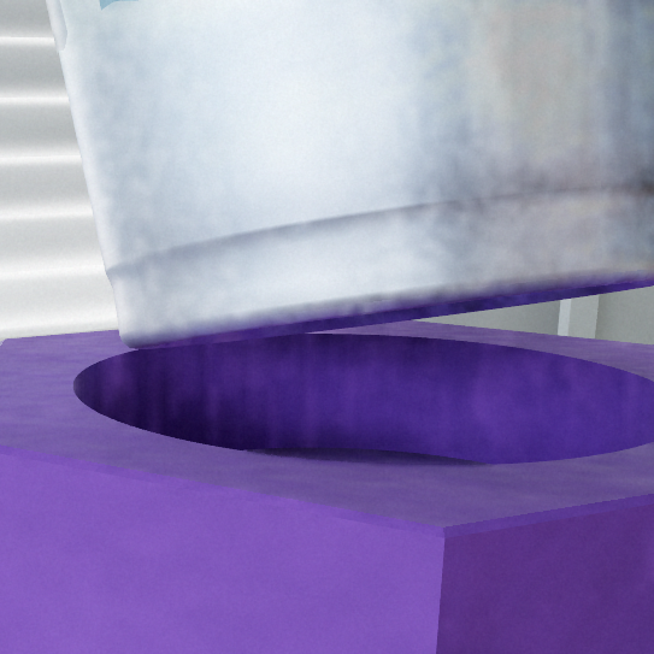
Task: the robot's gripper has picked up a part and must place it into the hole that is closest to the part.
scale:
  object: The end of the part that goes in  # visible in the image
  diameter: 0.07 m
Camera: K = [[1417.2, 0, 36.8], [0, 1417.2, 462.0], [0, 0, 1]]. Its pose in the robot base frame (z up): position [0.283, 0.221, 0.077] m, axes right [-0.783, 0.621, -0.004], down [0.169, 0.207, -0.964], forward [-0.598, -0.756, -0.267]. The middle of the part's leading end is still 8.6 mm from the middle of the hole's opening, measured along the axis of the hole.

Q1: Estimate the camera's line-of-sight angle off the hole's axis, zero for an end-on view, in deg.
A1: 78°
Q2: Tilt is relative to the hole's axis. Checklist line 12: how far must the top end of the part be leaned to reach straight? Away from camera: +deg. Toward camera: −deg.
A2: -11°
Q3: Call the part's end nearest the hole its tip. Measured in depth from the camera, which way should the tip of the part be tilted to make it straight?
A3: Away from the camera
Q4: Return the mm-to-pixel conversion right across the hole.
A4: 8.4
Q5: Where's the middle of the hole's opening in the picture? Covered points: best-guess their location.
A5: x=367, y=386
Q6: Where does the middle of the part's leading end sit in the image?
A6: x=399, y=316
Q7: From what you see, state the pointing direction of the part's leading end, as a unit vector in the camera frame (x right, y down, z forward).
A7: [0.12, 0.99, 0.05]
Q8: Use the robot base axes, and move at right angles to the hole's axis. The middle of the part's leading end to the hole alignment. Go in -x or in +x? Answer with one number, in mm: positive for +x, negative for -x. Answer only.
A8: 2.5
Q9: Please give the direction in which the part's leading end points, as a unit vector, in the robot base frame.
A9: [0.04, 0.24, -0.97]
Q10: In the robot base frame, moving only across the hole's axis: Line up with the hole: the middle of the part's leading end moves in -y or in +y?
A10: -y
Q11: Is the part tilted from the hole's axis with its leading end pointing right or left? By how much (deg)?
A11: right, 10°
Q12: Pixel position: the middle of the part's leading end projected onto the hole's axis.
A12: x=371, y=316
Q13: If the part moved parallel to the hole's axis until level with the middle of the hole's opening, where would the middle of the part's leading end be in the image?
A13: x=395, y=386
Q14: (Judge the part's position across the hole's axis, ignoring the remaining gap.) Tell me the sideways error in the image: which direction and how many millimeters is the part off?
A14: Right, 3.3 mm
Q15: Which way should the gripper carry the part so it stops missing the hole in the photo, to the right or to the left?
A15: It should carry it to the left.
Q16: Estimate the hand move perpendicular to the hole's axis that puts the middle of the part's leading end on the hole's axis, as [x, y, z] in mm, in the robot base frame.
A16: [2.5, -2.2, 0.0]
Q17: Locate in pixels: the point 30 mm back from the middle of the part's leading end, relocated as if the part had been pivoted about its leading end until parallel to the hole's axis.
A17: x=416, y=56
